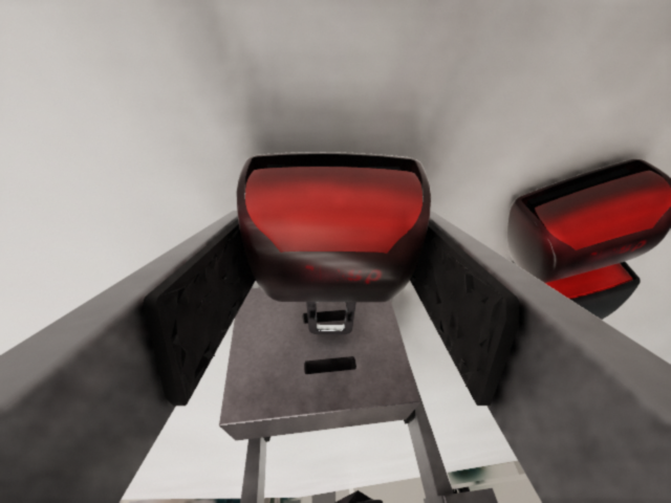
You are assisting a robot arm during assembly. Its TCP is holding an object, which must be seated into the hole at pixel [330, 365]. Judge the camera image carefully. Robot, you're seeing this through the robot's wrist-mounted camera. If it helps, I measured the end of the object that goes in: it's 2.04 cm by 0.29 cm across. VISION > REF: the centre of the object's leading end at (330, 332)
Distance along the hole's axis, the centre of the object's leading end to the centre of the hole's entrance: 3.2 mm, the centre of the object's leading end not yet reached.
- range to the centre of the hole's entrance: 13.8 cm
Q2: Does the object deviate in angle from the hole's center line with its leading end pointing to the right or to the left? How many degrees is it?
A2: right, 1°
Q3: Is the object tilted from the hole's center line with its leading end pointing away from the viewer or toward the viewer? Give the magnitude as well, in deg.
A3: 0°
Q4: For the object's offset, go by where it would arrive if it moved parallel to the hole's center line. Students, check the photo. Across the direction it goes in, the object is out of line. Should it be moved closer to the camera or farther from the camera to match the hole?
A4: Closer
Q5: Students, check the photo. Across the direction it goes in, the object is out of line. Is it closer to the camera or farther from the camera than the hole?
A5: Farther
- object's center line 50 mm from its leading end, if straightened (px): (333, 264)
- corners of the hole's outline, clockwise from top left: (304, 361), (354, 356), (356, 369), (304, 374)
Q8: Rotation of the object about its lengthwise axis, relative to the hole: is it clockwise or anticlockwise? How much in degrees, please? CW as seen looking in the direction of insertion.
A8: clockwise, 6°
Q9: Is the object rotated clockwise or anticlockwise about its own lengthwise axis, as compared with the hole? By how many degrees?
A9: clockwise, 6°
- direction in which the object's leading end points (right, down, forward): [-0.03, 0.68, 0.73]
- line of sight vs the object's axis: 27°
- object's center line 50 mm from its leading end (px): (332, 265)
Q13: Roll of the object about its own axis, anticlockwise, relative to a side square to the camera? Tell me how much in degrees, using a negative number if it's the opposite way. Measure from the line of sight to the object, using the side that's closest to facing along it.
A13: 1
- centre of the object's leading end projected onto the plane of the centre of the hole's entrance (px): (330, 335)
